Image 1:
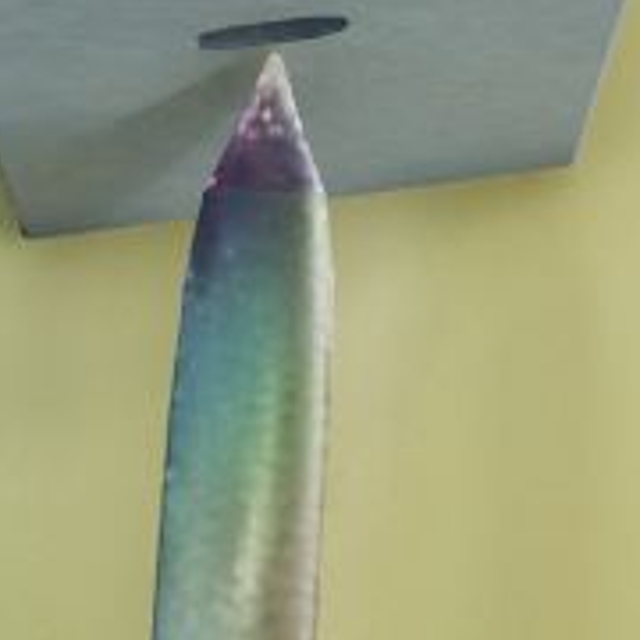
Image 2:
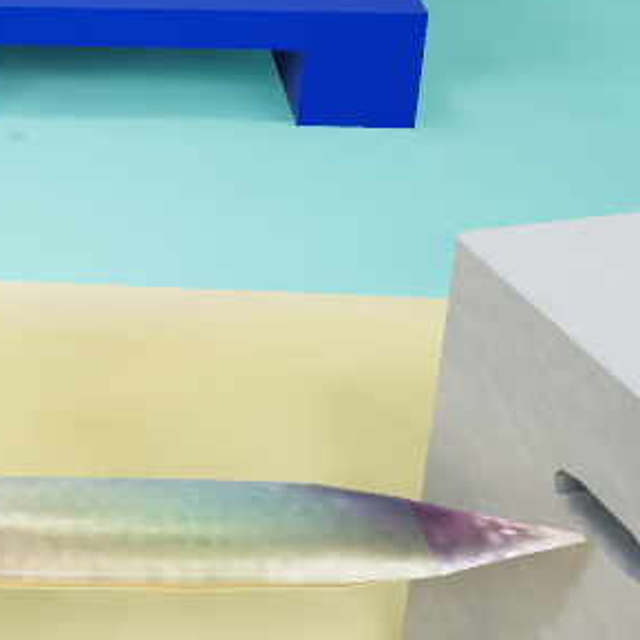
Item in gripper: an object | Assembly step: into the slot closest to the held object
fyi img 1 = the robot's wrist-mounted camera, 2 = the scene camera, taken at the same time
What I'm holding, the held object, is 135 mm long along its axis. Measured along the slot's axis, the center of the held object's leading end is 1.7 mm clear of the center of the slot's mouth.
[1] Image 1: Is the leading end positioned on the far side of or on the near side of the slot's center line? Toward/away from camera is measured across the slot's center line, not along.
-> Far side

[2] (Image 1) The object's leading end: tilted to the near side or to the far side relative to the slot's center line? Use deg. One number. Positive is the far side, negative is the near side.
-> 1.1

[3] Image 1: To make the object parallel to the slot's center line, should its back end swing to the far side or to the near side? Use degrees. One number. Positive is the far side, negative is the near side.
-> 1.1
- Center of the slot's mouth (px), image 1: (271, 33)
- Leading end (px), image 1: (275, 53)
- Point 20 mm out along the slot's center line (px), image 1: (303, 220)
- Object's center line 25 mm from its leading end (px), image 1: (257, 290)
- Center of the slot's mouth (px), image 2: (601, 525)
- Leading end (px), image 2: (584, 537)
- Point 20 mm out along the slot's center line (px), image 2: (401, 553)
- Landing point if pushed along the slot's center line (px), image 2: (600, 535)
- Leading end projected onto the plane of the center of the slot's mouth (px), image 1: (272, 37)

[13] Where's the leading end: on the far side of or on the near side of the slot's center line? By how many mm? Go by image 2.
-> Far side, 0.6 mm

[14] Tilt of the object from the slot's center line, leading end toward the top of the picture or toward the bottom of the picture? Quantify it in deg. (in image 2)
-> Down, 8.6°

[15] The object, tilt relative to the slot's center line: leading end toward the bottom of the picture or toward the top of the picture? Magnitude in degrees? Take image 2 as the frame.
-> Down, 8.6°
